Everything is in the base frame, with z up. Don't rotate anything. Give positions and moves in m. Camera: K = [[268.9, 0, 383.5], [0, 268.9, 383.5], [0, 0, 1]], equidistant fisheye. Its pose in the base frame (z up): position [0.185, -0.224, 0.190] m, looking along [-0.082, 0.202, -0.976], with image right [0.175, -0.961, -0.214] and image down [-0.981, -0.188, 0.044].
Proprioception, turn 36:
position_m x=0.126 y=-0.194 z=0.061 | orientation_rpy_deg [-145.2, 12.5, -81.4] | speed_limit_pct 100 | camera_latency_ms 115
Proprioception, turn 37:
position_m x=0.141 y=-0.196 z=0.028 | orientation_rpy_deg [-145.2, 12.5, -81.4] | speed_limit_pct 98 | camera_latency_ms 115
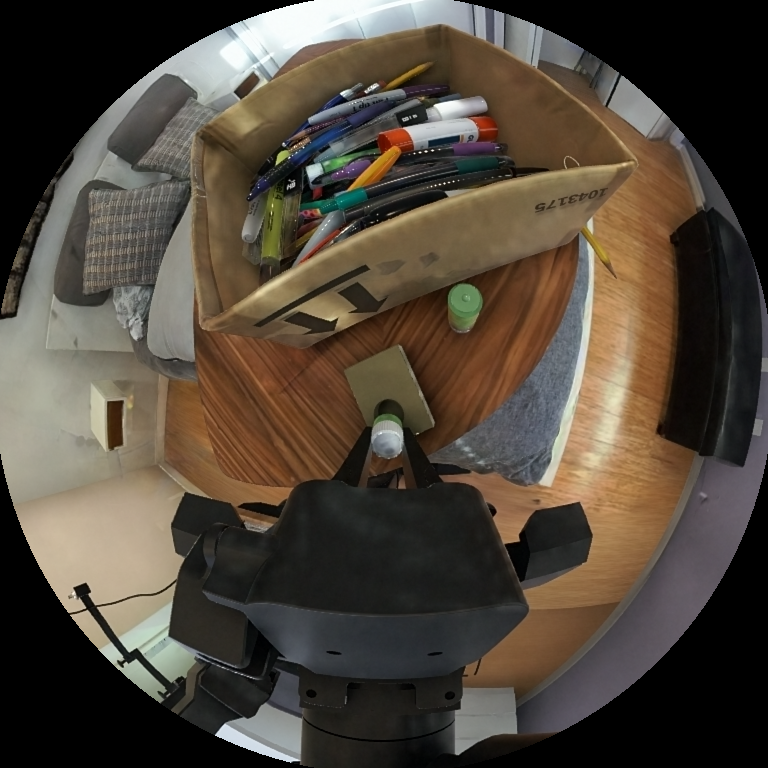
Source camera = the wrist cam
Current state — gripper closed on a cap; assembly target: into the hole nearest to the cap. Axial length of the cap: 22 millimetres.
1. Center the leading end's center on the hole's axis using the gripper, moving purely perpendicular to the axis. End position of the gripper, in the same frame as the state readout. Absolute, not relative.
x=0.147 y=-0.194 z=0.028
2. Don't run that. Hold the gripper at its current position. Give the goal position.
x=0.141 y=-0.196 z=0.028
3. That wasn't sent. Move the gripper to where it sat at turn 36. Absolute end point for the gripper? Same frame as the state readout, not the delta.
x=0.126 y=-0.194 z=0.061
